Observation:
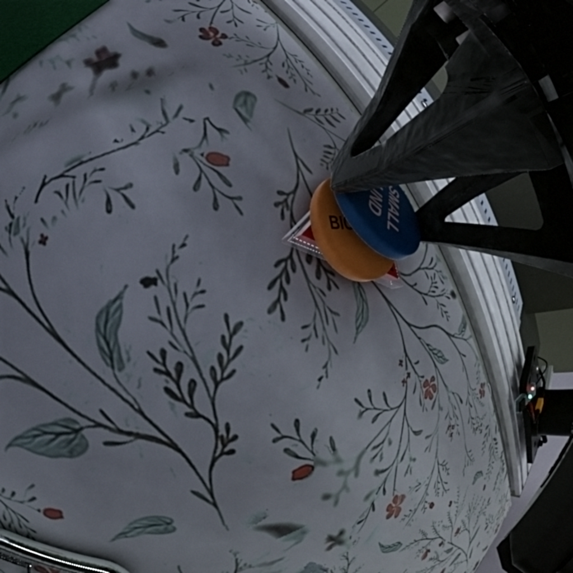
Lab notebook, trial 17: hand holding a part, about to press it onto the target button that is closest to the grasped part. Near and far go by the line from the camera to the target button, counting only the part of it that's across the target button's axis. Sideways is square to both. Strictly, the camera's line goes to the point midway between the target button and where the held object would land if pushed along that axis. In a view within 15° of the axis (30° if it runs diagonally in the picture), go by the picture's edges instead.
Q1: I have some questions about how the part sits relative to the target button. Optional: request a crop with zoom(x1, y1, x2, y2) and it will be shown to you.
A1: zoom(250, 110, 500, 360)
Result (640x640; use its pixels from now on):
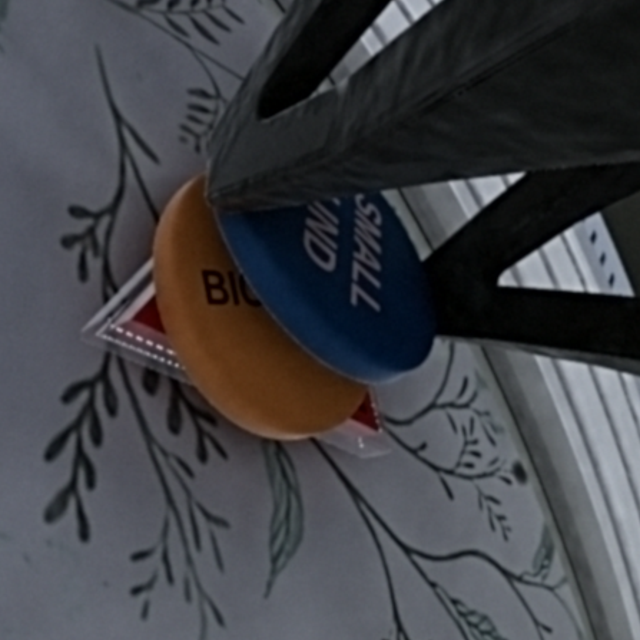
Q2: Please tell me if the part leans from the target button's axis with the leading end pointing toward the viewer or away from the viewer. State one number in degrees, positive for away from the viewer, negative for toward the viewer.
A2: -8
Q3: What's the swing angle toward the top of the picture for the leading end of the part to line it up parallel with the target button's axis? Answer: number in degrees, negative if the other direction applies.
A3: 9
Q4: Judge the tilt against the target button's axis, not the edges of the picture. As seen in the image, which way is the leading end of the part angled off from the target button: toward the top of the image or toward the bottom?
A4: bottom
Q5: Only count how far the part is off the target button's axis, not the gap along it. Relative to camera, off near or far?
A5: Far
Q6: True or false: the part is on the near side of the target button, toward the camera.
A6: False
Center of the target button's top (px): [288, 291]
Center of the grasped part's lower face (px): [320, 250]
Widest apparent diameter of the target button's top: 288 px
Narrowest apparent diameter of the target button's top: 187 px
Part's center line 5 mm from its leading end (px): [342, 234]
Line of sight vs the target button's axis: 50°
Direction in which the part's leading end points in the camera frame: [-0.53, 0.34, 0.78]
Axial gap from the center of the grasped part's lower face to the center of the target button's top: 7 mm
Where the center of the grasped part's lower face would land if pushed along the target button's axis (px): [290, 264]
